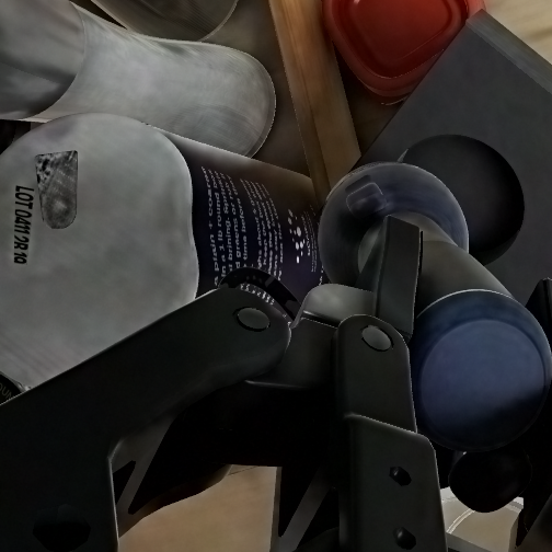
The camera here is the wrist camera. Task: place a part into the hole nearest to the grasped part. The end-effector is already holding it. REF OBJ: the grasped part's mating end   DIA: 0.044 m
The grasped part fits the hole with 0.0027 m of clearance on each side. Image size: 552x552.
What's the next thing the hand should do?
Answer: Tilt the part's back end 22 deg left and 12 deg down in the image, pivoting on its leading end. Move the part 11.9 mm right and 5.3 mm down in the image. Then push it straight in.
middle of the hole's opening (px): (453, 203)
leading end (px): (386, 229)
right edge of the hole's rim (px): (524, 208)
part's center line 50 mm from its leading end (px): (405, 260)
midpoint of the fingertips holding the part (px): (465, 290)
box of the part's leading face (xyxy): [318, 160, 453, 297]
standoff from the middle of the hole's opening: 40.7 mm
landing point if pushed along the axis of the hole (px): (420, 186)
